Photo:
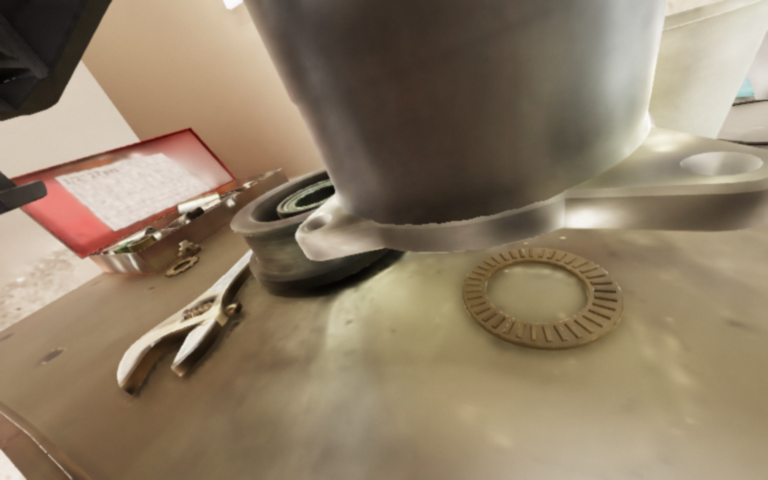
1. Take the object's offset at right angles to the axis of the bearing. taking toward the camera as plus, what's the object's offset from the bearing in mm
-15.0 mm

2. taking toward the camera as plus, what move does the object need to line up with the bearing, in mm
+15.0 mm

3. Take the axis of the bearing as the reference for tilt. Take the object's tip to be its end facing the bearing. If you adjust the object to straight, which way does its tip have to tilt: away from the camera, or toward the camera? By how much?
Toward the camera, 4 degrees

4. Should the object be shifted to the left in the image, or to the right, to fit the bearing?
It should be shifted to the right.

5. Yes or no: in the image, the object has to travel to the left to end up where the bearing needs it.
No

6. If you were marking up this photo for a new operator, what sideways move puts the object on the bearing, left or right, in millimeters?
Right, 20.8 mm
